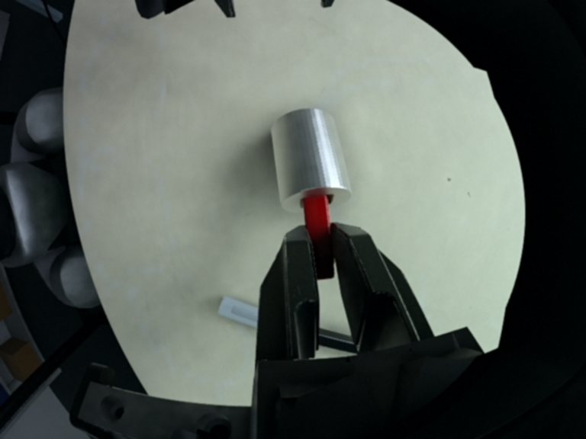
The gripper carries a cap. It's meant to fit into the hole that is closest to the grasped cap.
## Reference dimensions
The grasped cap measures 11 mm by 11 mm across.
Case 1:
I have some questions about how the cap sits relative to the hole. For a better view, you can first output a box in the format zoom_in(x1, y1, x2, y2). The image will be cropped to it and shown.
zoom_in(230, 150, 360, 280)
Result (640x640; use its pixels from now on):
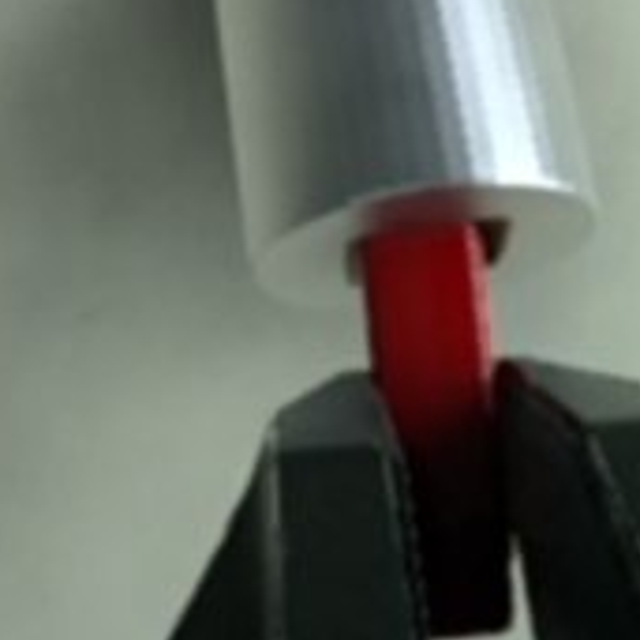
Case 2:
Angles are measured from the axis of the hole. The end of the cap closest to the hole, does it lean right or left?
It leans right.
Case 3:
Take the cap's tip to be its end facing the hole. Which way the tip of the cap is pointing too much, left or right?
It points too much to the right.
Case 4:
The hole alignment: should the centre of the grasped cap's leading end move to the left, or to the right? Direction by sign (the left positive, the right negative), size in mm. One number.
-0.4
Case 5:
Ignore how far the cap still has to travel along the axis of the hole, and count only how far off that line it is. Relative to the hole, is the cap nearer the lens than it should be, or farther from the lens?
Nearer
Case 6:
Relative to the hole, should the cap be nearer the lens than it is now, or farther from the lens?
Farther
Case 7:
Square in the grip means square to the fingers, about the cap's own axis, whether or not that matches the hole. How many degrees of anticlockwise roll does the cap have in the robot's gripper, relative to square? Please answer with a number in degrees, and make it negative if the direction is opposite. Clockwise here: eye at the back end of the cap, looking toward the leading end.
+10
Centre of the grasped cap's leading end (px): (421,247)
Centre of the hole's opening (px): (427,253)
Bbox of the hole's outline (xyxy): [349, 215, 510, 288]
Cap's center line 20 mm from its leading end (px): (443,465)
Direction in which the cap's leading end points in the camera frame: [-0.07, -0.96, 0.27]
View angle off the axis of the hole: 71 degrees
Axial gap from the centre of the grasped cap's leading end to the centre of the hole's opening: 1.0 mm
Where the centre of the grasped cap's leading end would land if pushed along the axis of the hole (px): (419,237)
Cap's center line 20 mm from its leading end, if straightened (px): (457,464)
